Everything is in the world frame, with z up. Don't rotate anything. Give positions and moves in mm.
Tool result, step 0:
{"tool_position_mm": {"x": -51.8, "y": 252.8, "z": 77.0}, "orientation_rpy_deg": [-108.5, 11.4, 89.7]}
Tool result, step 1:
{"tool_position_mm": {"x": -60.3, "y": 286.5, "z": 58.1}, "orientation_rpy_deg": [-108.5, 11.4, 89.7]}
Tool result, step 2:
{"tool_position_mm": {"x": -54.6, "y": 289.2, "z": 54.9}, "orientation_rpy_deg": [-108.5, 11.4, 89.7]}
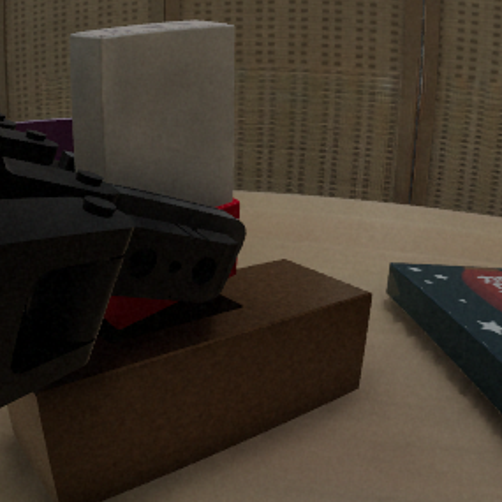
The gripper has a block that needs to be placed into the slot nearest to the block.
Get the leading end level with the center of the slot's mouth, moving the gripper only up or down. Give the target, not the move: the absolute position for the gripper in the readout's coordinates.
{"x": -54.6, "y": 289.2, "z": 48.0}
